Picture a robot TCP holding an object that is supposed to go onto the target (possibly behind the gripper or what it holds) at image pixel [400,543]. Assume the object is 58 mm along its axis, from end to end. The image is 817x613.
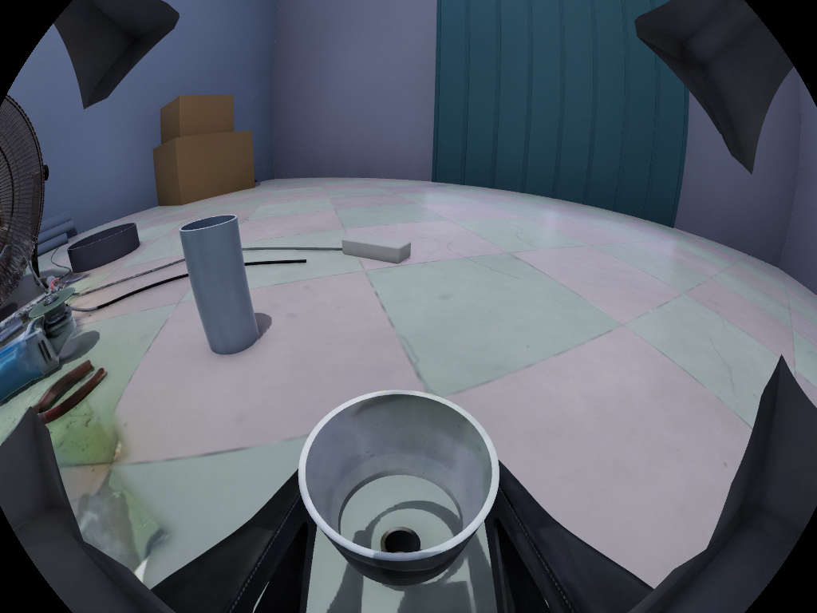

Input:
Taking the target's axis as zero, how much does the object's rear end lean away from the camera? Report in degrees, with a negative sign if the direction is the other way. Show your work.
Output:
Bottom at [400, 525]
50 mm back along its center line: [398, 475]
If it were straight, that would be at [401, 463]
The difference has a component of 12.4 px closer to the camera
At about 2.8 px/mm, that's 12.4 / 2.8 = 4.4 mm
Its rear end leans asin(4.4 / 50) = 5° that way, so its bottom points farther from the camera
Answer: -5
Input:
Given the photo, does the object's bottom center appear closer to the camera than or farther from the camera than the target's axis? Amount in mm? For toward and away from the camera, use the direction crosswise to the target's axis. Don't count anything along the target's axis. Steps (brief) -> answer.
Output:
Bottom at [400, 525], target at [400, 543]
Gap along the axis ≈ 16.1 mm
Pushed straight on, it lands at [400, 537]
Its miss has a component of 5.5 px farther from the camera
Scale that way ≈ 1.91 px/mm
Offset = 5.5 / 1.91 = 2.9 mm
Answer: Farther, 2.9 mm
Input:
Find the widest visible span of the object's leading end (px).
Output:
130 px
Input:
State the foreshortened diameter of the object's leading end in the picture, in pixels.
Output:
114 px
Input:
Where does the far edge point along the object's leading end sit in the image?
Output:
[401, 471]
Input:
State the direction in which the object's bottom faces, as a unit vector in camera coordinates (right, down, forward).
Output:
[-0.01, 0.84, 0.54]
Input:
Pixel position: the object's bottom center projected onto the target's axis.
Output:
[400, 531]
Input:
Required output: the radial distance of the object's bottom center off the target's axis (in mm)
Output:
2.9 mm
